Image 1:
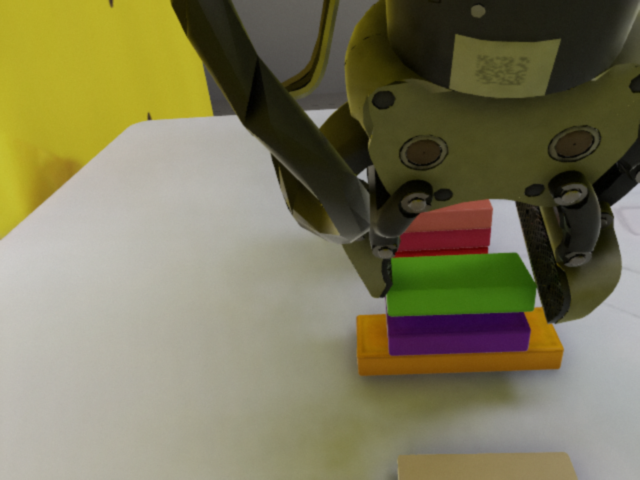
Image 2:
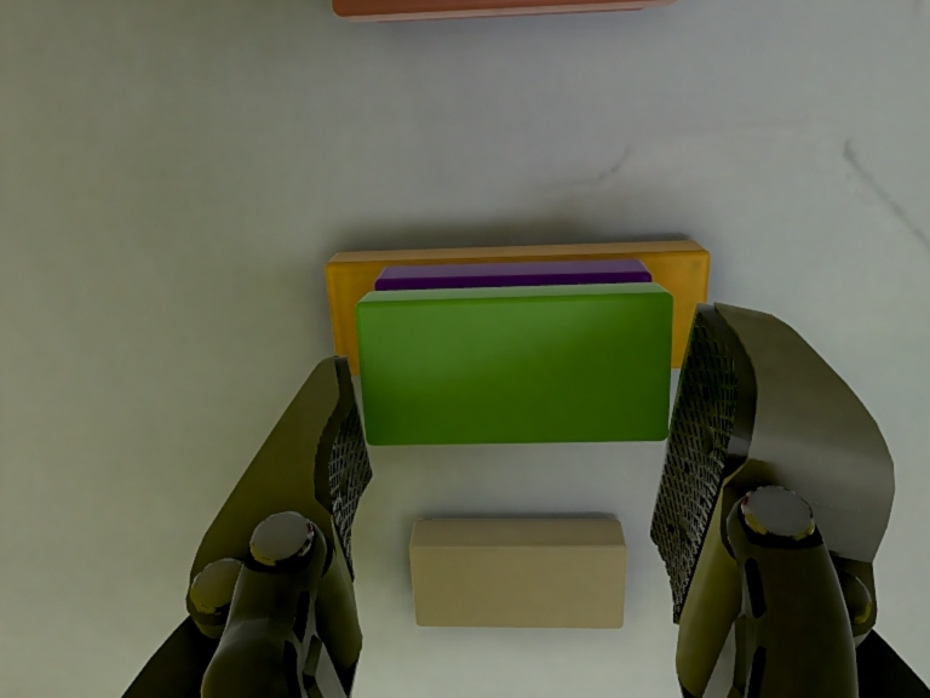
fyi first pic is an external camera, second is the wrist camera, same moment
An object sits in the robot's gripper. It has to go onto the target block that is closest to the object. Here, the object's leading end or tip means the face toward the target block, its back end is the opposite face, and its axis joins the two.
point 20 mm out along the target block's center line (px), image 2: [512, 377]
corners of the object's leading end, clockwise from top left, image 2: [366, 290], [659, 280], [655, 418], [376, 424]
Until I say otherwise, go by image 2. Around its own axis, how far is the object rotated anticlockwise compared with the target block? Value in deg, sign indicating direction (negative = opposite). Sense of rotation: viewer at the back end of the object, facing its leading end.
0
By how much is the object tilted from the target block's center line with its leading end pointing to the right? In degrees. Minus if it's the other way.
-1
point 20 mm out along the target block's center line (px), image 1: [455, 273]
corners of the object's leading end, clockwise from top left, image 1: [384, 281], [515, 276], [535, 312], [387, 317]
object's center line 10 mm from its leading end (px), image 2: [513, 369]
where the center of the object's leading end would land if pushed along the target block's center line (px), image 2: [512, 341]
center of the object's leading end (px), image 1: [454, 296]
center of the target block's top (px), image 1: [453, 310]
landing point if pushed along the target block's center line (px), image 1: [453, 310]
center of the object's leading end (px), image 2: [512, 355]
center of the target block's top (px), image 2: [512, 340]
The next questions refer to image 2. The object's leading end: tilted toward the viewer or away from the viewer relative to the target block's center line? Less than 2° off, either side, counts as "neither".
away
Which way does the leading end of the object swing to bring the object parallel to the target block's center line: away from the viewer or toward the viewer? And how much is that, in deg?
toward, 6°
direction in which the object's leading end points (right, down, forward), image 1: [0.08, 0.90, 0.44]
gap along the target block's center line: 8.2 mm
